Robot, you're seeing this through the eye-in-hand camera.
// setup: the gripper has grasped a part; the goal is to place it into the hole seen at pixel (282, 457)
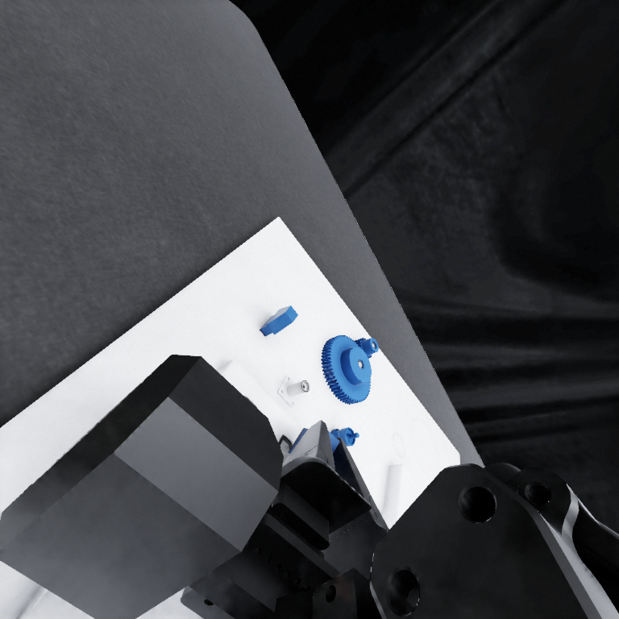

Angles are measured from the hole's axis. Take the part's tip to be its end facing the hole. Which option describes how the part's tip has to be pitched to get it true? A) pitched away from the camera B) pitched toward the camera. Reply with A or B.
B
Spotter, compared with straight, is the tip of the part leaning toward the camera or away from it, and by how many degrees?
Away from the camera, 18°
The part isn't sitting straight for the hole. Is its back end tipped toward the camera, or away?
Toward
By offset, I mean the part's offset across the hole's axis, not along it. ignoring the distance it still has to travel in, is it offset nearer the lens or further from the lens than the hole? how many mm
further from the lens, 8.8 mm
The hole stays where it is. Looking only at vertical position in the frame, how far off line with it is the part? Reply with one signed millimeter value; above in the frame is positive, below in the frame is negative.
+5.7 mm
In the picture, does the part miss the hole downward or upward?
It misses upward in the picture.
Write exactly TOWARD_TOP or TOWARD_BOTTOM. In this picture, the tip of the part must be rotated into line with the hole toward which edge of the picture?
TOWARD_BOTTOM
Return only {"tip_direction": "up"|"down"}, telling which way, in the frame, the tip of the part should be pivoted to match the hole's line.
{"tip_direction": "down"}
